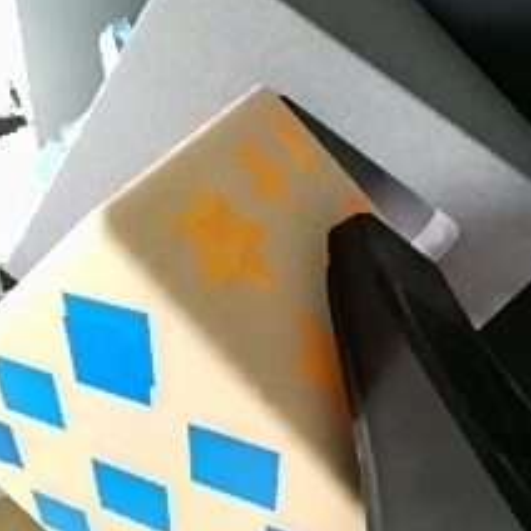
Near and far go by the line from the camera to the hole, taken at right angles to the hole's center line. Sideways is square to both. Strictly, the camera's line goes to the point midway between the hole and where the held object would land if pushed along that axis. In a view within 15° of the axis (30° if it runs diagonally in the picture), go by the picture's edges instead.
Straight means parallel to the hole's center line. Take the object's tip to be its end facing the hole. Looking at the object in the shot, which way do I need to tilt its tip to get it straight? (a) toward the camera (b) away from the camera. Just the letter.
b
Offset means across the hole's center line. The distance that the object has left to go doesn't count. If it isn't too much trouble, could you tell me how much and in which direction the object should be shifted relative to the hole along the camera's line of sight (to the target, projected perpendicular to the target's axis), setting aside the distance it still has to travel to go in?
1 mm away from the camera
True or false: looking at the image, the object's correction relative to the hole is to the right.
True
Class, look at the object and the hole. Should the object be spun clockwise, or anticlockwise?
anticlockwise
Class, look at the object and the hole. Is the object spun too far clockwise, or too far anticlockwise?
clockwise
